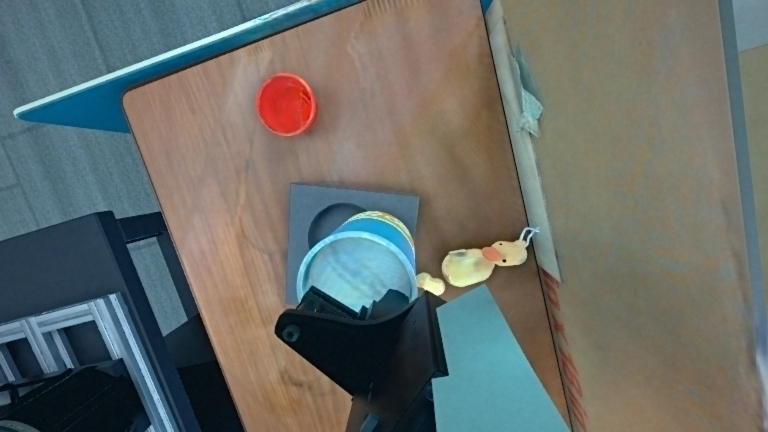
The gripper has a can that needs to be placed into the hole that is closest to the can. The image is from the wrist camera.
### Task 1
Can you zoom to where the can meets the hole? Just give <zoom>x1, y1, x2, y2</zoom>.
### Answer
<zoom>250, 100, 510, 360</zoom>
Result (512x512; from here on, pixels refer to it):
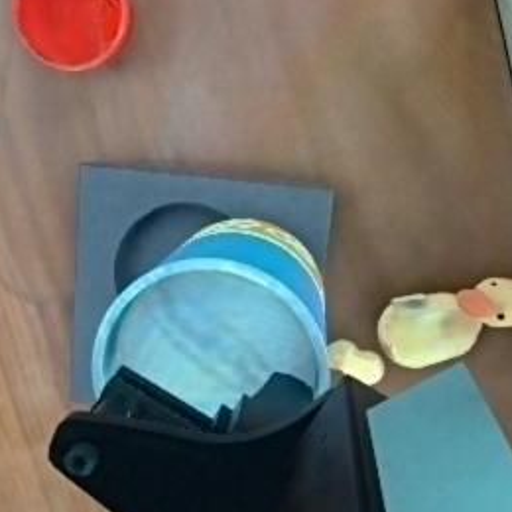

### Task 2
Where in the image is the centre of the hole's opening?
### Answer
[186, 276]

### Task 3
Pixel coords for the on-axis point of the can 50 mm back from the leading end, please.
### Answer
[224, 341]

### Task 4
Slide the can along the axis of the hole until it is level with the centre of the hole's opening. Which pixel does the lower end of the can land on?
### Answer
[249, 286]

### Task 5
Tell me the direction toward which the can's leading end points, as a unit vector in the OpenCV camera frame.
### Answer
[0.09, -0.16, 0.98]

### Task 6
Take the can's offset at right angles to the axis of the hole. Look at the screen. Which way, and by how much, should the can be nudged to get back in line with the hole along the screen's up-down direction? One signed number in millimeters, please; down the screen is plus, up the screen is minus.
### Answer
-4 mm

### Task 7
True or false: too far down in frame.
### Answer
True

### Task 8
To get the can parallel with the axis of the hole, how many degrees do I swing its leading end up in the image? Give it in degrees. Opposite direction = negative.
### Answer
0

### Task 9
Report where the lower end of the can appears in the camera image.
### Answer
[243, 297]

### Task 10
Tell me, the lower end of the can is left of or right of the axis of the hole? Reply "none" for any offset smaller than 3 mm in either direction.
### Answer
right

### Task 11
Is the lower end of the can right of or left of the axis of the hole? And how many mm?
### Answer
right, 27 mm

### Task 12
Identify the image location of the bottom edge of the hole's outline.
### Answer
[188, 347]

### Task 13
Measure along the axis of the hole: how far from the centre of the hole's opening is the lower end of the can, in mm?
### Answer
Can't tell exactly from this far: roughly 0 to 23 mm. A closer look would help.

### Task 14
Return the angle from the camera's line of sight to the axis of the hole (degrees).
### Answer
19°
